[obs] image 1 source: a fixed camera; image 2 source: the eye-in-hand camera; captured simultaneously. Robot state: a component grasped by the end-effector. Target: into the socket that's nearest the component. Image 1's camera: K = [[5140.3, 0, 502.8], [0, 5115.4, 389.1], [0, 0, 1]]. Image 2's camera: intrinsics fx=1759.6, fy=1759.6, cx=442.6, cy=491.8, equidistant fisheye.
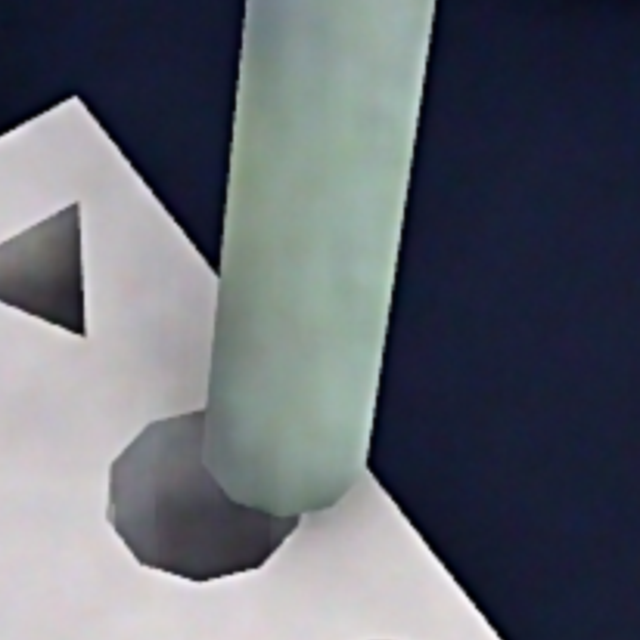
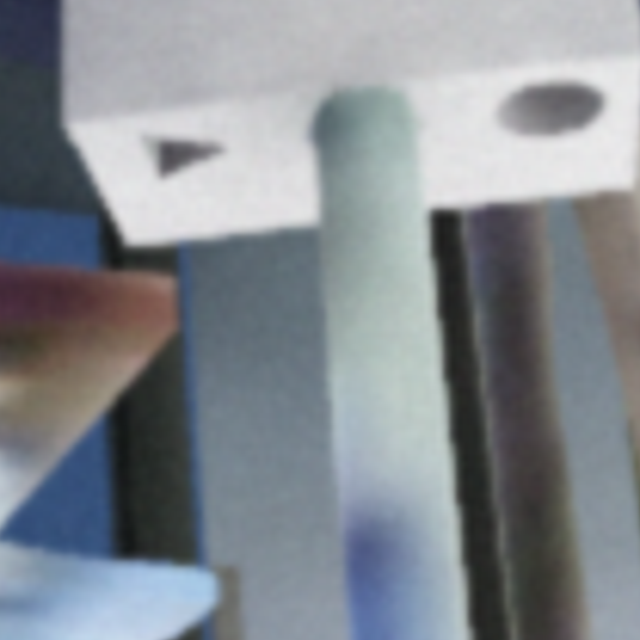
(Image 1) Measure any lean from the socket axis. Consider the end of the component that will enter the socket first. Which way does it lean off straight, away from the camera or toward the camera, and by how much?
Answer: Toward the camera, 3°

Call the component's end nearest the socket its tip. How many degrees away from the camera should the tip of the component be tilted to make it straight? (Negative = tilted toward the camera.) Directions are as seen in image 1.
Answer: 3°

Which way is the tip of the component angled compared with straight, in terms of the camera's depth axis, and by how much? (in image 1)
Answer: Toward the camera, 3°

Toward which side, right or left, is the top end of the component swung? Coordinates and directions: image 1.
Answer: right

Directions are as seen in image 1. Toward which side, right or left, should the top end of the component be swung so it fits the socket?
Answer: left

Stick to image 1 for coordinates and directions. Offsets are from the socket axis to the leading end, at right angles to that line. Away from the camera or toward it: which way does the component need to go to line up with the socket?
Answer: toward

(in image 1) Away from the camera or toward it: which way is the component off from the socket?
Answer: away

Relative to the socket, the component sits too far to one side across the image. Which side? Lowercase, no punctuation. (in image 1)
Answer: right

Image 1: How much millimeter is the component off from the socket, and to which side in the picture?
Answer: 6.2 mm to the right

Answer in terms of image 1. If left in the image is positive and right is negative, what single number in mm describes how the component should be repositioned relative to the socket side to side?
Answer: +6.2 mm
